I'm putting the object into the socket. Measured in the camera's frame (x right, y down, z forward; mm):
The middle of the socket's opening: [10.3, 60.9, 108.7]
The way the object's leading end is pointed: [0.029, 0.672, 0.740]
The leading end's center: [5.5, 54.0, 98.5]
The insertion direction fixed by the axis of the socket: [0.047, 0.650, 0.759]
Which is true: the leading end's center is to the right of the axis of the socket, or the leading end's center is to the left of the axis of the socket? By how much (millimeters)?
4.3 mm left

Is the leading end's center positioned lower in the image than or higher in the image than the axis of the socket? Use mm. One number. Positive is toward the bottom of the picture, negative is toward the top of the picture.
1.4

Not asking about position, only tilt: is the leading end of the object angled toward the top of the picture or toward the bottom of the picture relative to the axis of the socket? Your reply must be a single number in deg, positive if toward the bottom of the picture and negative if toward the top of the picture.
1.7

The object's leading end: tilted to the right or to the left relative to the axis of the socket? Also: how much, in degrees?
1.1° left
